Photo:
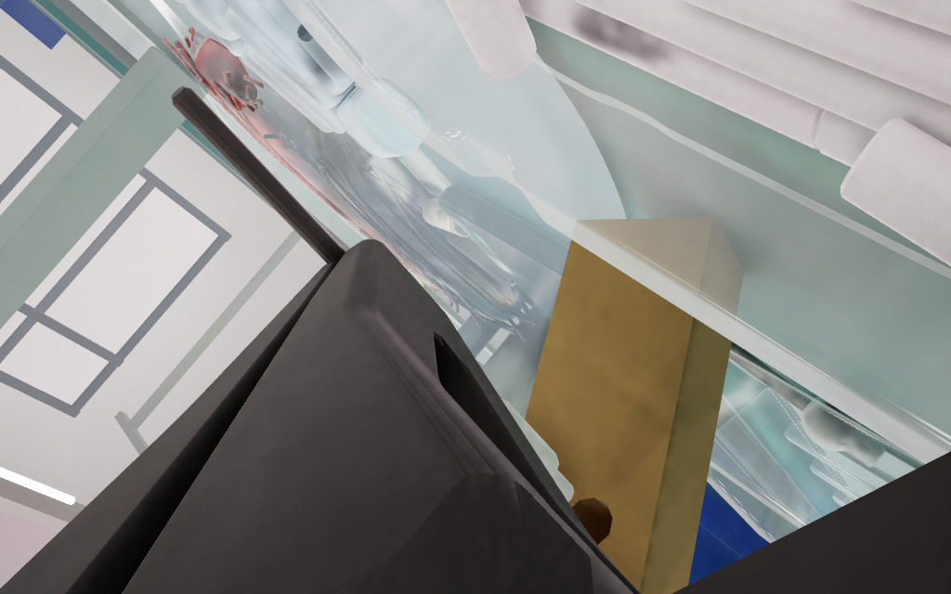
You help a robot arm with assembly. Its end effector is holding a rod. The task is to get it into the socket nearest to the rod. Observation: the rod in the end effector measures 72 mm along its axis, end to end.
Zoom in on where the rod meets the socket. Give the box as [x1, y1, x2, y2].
[530, 440, 650, 560]
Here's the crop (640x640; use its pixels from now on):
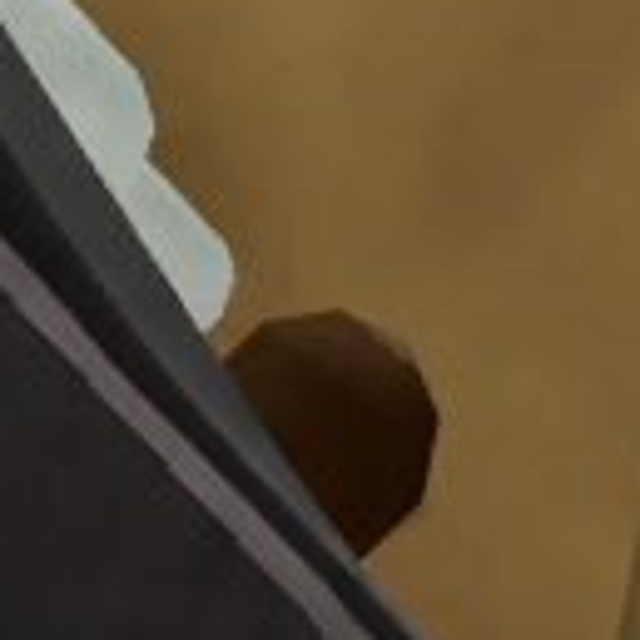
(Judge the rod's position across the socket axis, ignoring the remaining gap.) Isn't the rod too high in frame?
Yes
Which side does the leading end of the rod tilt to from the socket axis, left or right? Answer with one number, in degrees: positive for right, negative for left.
6
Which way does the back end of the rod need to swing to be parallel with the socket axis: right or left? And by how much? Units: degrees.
right, 6 degrees
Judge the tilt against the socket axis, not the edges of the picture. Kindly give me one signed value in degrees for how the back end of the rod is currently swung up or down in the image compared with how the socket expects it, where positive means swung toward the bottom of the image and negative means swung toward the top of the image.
-14°
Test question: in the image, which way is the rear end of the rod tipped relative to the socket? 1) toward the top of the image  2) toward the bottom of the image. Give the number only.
1
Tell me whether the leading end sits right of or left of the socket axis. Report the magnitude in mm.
left, 1 mm
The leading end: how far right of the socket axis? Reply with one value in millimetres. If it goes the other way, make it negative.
-1
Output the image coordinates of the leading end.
x=187, y=299
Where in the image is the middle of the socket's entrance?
x=310, y=439
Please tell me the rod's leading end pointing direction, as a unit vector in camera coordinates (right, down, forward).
[0.54, 0.63, 0.56]
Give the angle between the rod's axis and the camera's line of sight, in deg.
44 degrees
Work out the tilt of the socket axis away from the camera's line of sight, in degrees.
27 degrees
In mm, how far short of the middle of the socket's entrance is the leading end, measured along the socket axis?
7 mm
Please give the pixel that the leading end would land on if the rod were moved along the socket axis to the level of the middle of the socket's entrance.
x=288, y=377
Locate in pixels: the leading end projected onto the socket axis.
x=209, y=363
